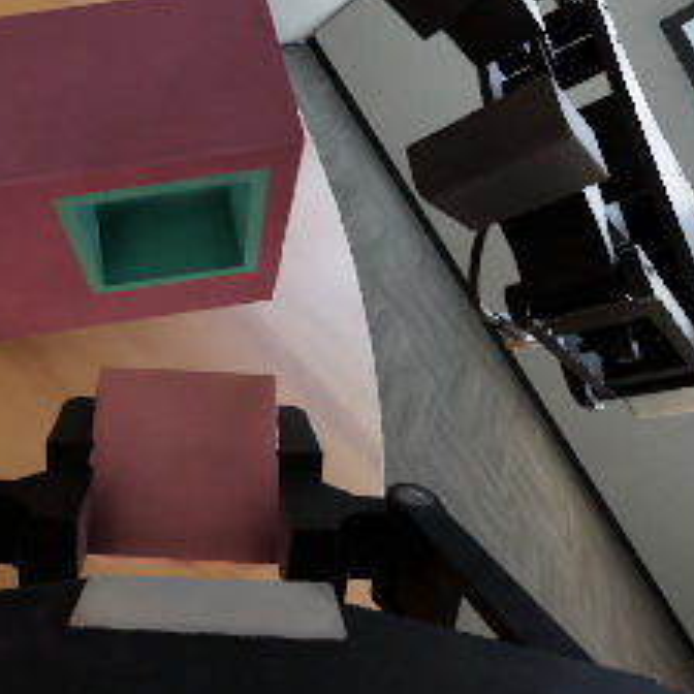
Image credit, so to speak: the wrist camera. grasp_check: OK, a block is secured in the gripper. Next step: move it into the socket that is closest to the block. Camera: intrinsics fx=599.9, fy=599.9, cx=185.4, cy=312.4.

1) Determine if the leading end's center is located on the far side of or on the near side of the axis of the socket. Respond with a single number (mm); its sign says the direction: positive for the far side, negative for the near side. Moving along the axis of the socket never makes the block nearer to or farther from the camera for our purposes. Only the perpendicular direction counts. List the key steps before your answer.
Leading end at [186, 395], socket at [168, 240]
Gap along the axis ≈ 30.8 mm
Pushed straight in, it lands at [166, 256]
Its miss has a component of 15.9 px to the far side
Scale that way ≈ 2.45 px/mm
Offset = 15.9 / 2.45 = 6.5 mm
Answer: 6.5
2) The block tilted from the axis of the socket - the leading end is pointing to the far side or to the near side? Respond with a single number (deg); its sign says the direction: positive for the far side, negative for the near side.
1
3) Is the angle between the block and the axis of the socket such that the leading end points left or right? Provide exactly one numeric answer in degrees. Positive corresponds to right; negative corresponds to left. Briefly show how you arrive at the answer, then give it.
Leading end at [186, 395]
20 mm back along its center line: [181, 503]
If it were straight, that would be at [201, 502]
The difference has a component of 20.4 px left
At about 5.62 px/mm, that's 20.4 / 5.62 = 3.6 mm
Its rear end leans asin(3.6 / 20) = 10° that way, so its leading end points right
Answer: 10
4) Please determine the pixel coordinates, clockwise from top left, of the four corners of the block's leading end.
[99, 364], [276, 373], [254, 419], [114, 412]
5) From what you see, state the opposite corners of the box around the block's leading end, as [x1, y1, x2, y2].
[99, 364, 276, 419]
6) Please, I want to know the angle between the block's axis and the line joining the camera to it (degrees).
73°
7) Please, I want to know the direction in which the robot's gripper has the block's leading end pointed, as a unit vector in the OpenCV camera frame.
[0.04, -0.91, 0.42]
